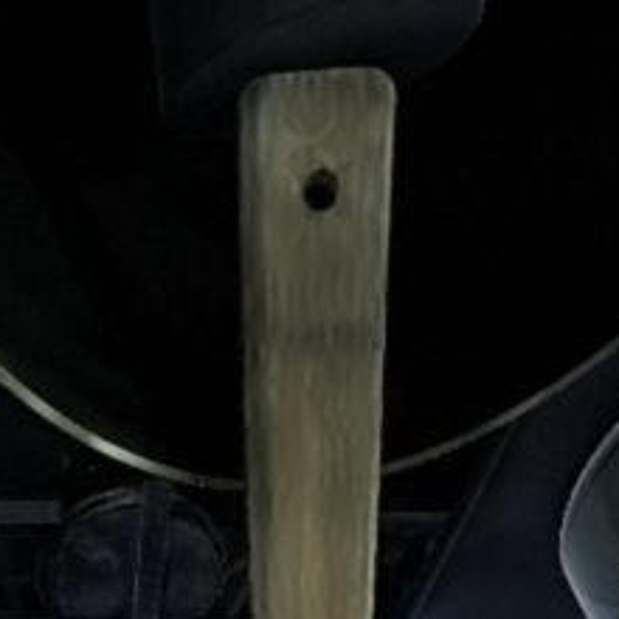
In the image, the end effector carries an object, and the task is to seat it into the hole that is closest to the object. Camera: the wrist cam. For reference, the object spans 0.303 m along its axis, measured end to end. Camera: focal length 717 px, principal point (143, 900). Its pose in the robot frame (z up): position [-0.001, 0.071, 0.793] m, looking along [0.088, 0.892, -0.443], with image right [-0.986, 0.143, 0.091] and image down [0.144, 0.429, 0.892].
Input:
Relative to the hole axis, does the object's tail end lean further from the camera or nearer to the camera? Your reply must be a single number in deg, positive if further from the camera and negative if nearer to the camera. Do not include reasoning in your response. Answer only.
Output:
-21.3
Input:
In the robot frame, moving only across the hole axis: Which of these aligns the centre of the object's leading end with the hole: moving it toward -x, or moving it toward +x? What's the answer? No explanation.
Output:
-x
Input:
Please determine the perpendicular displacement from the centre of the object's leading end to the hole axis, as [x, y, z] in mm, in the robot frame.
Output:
[-2.2, 6.2, -10.2]
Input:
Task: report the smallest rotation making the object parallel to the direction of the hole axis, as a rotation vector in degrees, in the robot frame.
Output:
[-20, -3, 5]
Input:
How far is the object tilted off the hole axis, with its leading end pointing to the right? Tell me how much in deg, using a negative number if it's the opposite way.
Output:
1.7
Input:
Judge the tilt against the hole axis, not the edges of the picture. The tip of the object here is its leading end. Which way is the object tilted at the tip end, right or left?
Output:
Right
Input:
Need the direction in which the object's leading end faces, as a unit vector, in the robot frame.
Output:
[-0.10, -0.62, -0.78]
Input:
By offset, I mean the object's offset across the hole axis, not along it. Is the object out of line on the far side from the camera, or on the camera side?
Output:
On the camera side, 12 mm.
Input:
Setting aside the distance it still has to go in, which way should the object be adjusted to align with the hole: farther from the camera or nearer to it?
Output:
Farther
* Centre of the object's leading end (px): (315, 80)
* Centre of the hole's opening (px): (313, 78)
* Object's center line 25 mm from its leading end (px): (315, 241)
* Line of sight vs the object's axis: 54.6 degrees
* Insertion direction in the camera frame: [-0.17, -0.83, -0.53]
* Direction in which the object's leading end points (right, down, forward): [-0.06, -0.98, -0.21]
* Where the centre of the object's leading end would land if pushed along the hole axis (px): (314, 53)
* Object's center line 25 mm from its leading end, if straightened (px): (320, 260)
